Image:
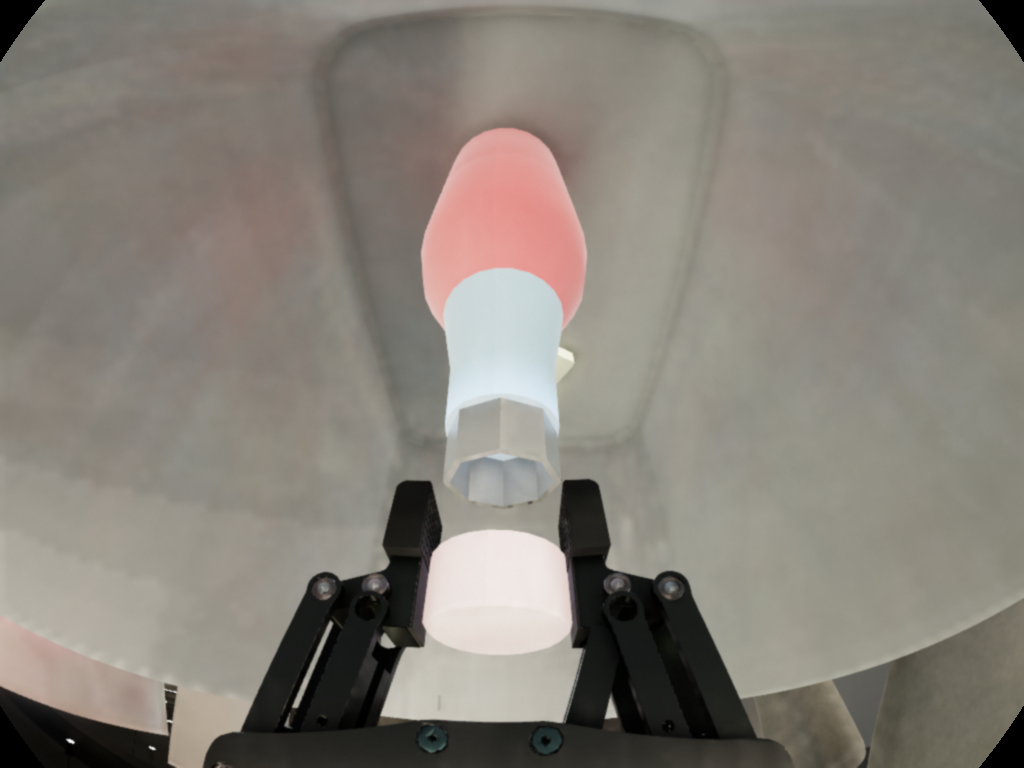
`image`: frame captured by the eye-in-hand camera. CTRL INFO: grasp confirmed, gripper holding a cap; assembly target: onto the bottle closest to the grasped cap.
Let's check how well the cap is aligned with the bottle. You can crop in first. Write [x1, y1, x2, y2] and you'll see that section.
[350, 380, 690, 720]
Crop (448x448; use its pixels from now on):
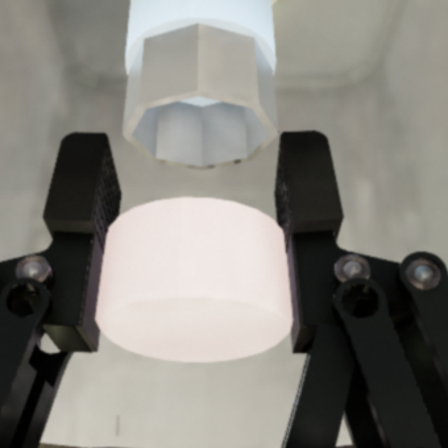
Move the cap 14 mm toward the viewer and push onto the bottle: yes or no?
No. Tilt the cap's tail end 11.6° away from the viewer, pivoting on its leading end. Then make that move, and guide it straight on.
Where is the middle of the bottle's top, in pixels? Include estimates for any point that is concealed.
(200,135)
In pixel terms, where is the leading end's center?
(195,247)
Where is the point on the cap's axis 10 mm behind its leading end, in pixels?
(194,300)
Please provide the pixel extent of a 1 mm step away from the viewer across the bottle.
3.2
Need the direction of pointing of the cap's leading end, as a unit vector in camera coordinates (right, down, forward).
[0.00, -0.56, 0.83]
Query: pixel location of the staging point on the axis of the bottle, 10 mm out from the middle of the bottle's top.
(200,192)
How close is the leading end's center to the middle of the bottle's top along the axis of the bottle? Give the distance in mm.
14 mm
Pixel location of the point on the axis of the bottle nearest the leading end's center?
(200,216)
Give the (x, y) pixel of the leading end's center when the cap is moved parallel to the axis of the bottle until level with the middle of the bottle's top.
(196,175)
